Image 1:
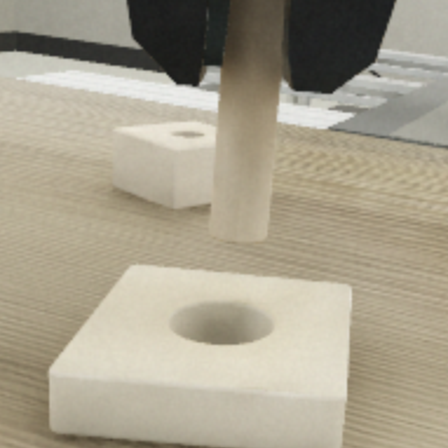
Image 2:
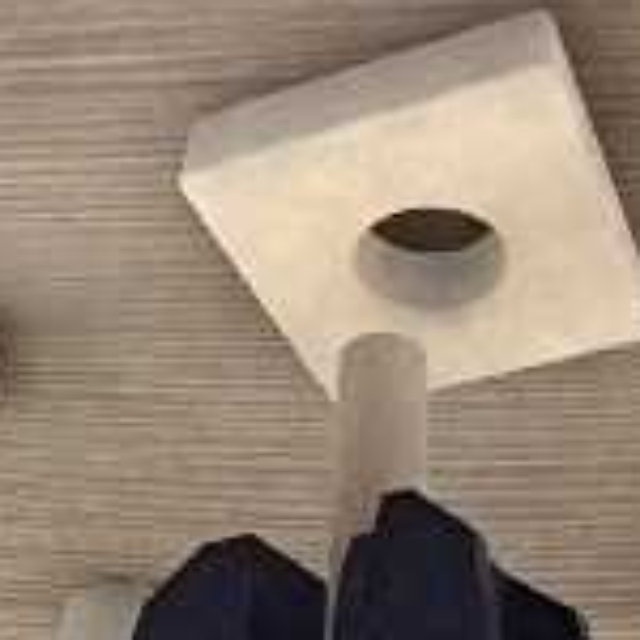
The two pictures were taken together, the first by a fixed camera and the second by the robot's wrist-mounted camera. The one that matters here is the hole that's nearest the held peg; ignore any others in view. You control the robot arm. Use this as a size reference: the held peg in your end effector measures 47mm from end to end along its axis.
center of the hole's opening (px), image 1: [221, 320]
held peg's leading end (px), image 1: [237, 238]
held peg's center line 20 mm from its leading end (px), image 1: [248, 108]
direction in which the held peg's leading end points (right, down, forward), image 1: [-0.11, 0.96, 0.26]
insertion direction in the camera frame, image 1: [-0.09, 0.94, 0.32]
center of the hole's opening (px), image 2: [430, 265]
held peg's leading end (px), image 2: [383, 354]
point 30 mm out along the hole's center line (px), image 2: [429, 488]
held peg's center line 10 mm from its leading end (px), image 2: [381, 438]
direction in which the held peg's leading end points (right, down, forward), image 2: [0.00, -0.70, 0.72]
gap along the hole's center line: 17.0 mm
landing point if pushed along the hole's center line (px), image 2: [387, 234]
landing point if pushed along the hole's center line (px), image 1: [232, 337]
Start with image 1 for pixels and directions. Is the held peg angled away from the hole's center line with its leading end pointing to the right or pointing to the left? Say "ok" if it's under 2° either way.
ok
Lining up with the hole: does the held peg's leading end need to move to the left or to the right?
left
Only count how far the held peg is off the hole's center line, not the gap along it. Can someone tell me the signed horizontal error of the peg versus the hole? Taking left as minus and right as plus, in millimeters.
+1.9 mm
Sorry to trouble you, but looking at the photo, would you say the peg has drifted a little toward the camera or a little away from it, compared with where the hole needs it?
toward
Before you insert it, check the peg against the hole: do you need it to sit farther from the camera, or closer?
Farther
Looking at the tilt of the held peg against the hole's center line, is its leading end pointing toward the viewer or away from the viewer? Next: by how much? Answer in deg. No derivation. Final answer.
4° toward
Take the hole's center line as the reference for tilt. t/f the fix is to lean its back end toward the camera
true
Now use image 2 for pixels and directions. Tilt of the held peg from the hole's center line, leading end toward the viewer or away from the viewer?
toward
